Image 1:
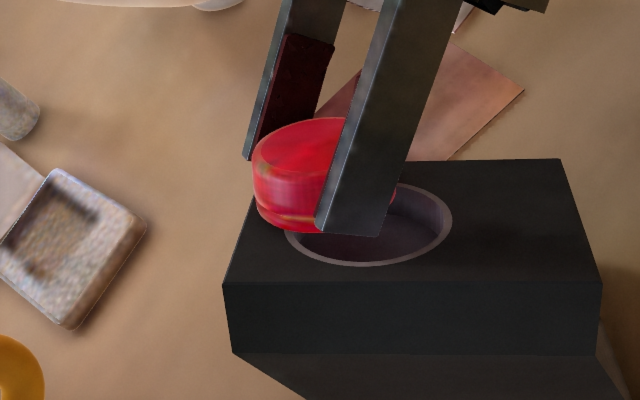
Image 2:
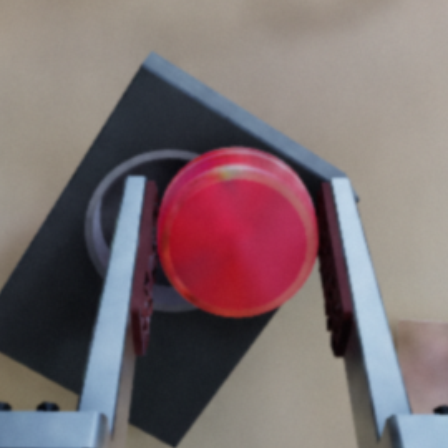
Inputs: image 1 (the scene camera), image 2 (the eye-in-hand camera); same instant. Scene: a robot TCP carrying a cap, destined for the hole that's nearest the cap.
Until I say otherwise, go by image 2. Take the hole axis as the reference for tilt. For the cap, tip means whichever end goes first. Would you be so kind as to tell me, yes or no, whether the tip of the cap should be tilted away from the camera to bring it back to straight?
No

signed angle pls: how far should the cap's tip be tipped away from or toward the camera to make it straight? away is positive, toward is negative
-3°

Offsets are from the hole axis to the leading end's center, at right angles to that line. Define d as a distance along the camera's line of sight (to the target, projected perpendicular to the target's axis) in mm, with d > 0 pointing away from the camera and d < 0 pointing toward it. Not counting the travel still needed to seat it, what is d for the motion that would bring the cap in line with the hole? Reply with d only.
5.3

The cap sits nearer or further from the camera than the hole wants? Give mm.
Nearer, 5.3 mm.

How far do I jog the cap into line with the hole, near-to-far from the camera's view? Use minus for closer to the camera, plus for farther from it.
+5.3 mm

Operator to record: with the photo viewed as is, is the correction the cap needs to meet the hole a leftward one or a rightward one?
Leftward

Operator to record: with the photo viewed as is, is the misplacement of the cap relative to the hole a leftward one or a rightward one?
Rightward

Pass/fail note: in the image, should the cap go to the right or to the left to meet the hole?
To the left
